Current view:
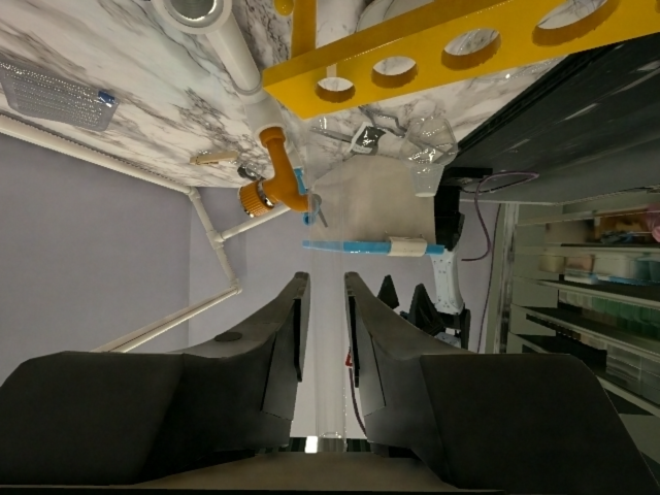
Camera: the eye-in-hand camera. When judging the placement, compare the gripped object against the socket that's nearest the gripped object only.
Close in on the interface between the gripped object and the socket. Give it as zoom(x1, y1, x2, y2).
zoom(190, 40, 410, 260)
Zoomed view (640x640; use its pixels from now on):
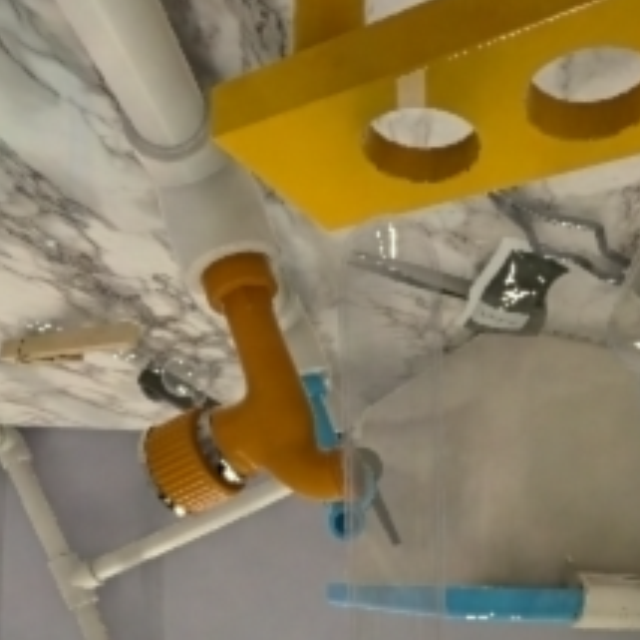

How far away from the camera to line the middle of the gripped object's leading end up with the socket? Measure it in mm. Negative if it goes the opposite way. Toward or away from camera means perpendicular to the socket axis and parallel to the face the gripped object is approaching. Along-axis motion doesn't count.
-1

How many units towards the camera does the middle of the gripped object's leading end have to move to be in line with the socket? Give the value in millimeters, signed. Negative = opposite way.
1

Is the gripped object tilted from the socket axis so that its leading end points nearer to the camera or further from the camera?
nearer

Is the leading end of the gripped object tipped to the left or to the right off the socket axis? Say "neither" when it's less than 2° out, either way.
left

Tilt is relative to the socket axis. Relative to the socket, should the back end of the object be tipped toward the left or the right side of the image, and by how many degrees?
Toward the left side, 3.8 degrees
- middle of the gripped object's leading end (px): [387, 218]
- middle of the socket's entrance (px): [421, 148]
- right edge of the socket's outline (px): [480, 152]
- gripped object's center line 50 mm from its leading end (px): [394, 488]
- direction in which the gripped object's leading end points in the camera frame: [-0.02, -0.99, -0.11]
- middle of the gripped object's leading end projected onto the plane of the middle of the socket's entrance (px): [390, 149]
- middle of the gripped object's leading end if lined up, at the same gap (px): [418, 218]
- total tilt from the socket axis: 6.6°
